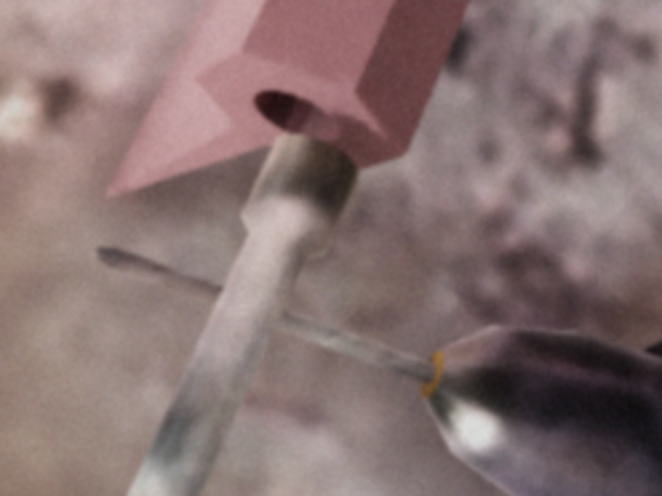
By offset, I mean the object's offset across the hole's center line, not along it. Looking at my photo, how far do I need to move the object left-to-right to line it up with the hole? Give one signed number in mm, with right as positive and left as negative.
-5 mm

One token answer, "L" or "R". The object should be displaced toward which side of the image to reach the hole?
L

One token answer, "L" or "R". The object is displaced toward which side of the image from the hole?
R

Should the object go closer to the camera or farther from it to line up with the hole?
Farther
